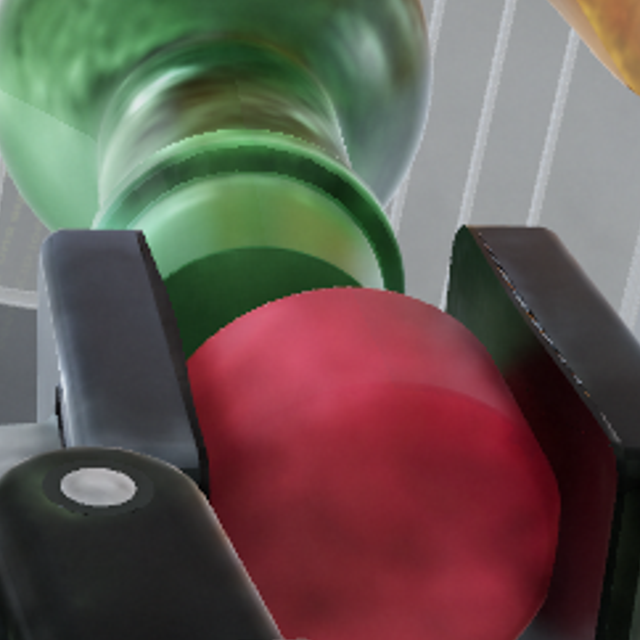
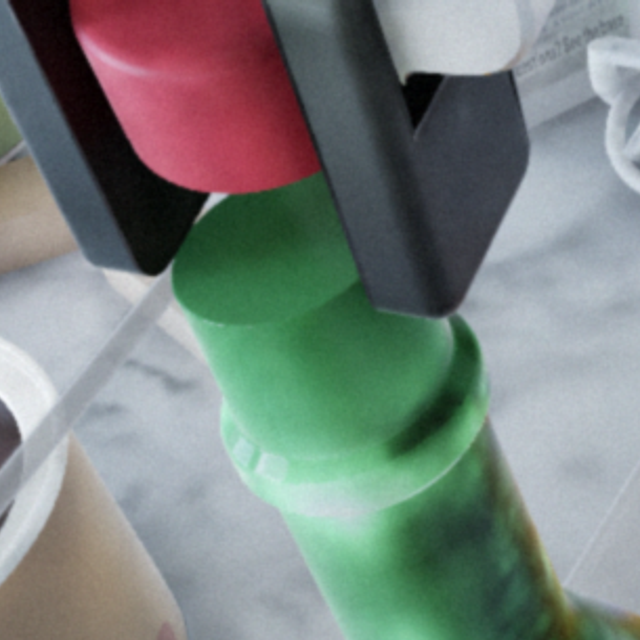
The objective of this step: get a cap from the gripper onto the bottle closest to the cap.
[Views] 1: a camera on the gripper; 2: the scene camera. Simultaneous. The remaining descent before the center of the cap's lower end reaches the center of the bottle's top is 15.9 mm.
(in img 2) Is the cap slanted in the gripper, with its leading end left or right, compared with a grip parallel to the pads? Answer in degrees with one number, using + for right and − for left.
-1
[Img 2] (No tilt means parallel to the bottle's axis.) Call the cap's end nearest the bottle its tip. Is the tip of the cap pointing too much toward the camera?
No
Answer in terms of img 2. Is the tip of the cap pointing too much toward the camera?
No
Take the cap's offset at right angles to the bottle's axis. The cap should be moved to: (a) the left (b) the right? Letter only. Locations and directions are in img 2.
a
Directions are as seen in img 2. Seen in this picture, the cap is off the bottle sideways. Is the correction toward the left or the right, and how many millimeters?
Toward the left, 4 mm
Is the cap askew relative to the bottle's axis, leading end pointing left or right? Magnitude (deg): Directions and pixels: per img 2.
Left, 1 deg
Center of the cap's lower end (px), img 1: [327, 445]
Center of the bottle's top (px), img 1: [256, 384]
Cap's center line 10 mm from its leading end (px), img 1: [361, 528]
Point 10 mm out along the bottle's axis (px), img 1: [265, 438]
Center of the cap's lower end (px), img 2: [264, 85]
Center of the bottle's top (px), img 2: [281, 242]
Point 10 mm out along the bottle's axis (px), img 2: [242, 155]
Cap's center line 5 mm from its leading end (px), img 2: [247, 42]
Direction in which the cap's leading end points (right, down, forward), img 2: [0.22, 0.55, 0.80]
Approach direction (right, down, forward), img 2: [0.28, 0.67, 0.68]
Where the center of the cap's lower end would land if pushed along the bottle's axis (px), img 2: [326, 227]
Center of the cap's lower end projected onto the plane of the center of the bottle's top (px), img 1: [307, 358]
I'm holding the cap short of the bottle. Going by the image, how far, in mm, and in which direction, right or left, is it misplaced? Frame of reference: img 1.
4 mm, right
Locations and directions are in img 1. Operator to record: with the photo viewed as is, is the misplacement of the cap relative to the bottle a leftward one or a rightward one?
Rightward
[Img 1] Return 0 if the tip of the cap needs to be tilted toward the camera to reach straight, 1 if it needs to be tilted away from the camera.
1
